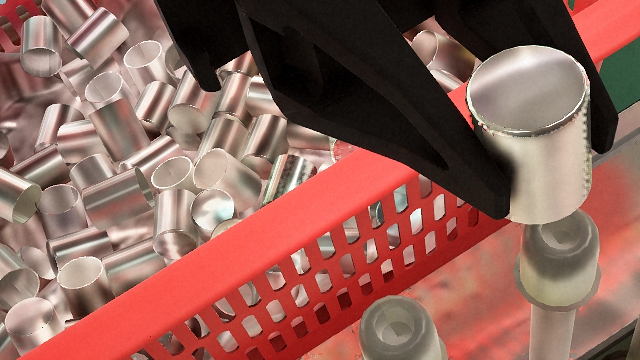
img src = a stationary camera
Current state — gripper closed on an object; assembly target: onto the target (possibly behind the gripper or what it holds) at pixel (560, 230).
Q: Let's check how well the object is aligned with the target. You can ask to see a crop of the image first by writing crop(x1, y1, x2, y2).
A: crop(290, 10, 640, 360)
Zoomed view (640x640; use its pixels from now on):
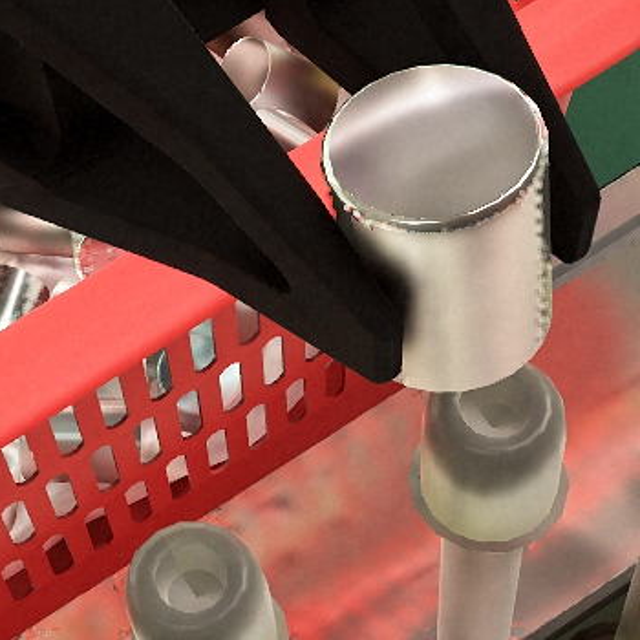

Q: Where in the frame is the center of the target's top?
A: (495, 403)

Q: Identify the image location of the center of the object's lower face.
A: (448, 309)

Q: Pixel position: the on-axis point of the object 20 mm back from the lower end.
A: (438, 208)

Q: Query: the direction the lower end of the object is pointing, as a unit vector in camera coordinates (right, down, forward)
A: [0.23, 0.60, 0.77]

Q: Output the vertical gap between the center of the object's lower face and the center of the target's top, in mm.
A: 34.9 mm

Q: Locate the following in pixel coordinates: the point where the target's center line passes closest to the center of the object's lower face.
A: (503, 275)

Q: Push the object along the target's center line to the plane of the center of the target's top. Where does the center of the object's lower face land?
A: (446, 433)

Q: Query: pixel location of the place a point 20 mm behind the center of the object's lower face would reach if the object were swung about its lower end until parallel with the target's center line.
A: (450, 221)

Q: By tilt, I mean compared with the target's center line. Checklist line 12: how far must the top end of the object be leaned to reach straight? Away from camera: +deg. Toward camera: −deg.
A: -6°

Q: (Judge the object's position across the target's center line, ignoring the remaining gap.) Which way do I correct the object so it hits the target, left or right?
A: right

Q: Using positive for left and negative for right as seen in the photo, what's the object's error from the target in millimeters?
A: +6.6 mm

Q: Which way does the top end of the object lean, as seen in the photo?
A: Left

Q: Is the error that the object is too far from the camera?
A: No

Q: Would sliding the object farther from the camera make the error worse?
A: No
